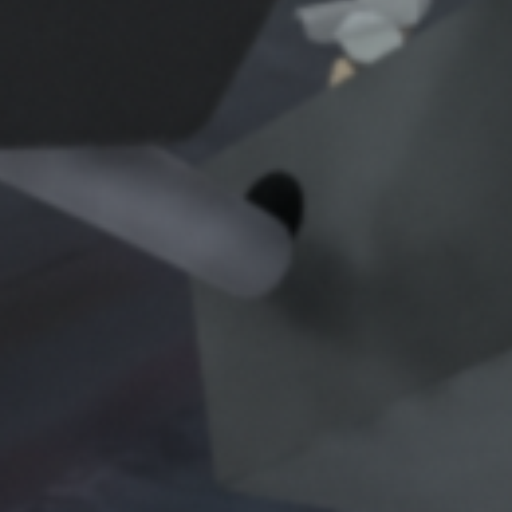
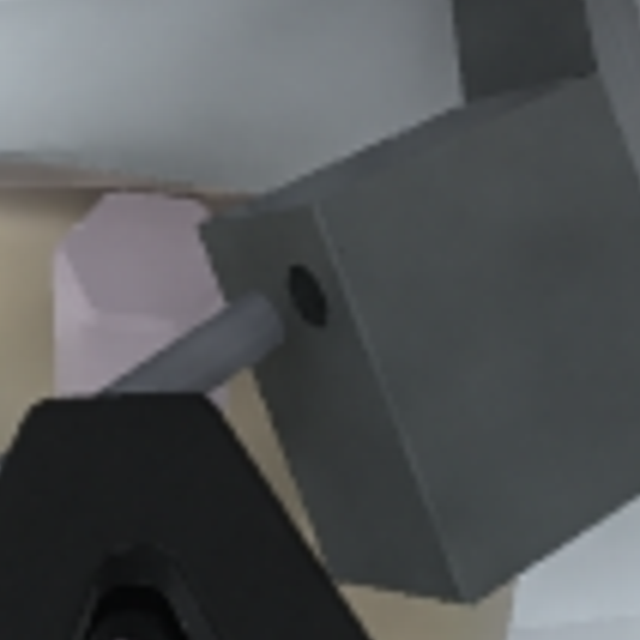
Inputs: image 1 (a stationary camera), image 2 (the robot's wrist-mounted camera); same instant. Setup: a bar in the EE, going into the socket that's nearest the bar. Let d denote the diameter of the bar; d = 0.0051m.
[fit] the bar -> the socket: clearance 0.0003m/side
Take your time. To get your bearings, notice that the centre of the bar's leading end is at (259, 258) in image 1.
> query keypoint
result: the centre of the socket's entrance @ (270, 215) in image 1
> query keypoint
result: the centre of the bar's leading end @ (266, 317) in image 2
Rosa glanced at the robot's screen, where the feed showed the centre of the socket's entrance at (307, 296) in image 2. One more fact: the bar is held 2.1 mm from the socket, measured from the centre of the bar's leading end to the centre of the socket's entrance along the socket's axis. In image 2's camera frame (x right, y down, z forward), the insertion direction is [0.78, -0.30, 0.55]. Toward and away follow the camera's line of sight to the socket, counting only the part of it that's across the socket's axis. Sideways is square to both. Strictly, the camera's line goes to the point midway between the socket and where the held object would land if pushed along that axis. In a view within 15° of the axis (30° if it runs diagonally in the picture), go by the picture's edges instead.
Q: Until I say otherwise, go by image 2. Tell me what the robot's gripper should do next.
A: Tilt the bar's back end 7 deg toward the top of the picture, pivoting on its leading end. Move the bar 4 mm nearer to the camera. Then slide it straight in.
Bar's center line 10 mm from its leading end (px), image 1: (114, 179)
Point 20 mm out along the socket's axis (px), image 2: (102, 398)
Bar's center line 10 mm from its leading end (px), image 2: (175, 378)
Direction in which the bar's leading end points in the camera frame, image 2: [0.72, -0.39, 0.57]
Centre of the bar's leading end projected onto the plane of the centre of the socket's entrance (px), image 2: (286, 306)
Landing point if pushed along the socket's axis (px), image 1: (287, 270)
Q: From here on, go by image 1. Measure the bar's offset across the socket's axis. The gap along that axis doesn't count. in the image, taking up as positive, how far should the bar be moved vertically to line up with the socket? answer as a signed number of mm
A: +3 mm
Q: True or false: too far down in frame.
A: True
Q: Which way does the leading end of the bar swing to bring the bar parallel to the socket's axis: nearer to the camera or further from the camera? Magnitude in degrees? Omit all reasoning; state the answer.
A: Nearer, 4 deg
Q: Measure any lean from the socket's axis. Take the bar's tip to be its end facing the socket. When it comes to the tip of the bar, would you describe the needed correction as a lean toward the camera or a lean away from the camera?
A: Toward
